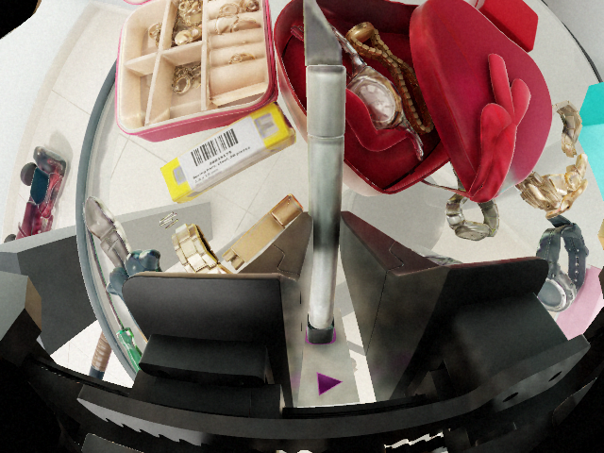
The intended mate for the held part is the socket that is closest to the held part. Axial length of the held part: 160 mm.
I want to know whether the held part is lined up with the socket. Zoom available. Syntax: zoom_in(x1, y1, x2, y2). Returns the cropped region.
zoom_in(260, 260, 370, 370)
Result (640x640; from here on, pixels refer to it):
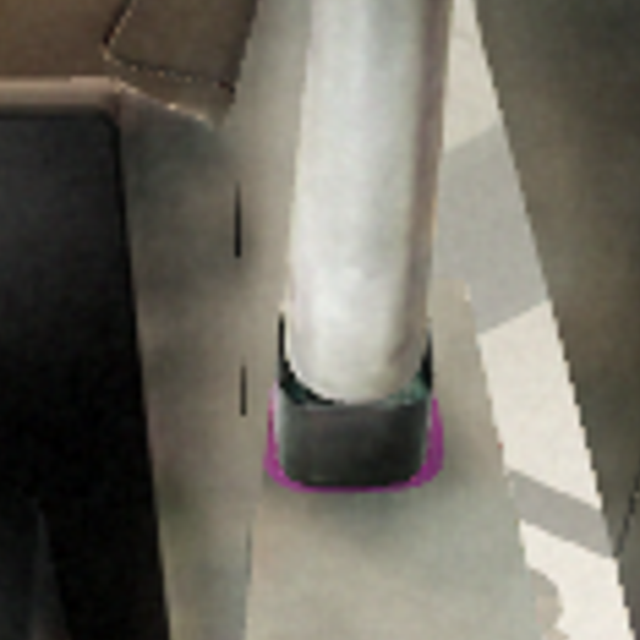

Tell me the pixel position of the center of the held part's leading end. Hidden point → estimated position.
[350, 437]

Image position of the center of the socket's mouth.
[351, 428]

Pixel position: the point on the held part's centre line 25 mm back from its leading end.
[358, 274]

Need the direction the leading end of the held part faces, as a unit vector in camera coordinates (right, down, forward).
[0.02, 0.85, 0.53]

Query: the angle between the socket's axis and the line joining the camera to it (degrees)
42

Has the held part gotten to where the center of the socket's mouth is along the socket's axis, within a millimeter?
Yes

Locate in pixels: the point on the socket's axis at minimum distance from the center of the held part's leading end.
[351, 423]

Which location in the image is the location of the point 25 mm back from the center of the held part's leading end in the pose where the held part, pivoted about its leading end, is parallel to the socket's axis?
[359, 252]

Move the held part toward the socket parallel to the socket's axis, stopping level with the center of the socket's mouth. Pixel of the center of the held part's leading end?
[350, 443]

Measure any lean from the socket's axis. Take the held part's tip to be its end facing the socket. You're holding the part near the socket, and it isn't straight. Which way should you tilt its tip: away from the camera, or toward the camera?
toward

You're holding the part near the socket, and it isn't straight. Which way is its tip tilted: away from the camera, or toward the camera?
away

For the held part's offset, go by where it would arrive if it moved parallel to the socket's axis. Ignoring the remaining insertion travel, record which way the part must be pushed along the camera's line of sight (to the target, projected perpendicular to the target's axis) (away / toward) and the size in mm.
Away, 2.0 mm
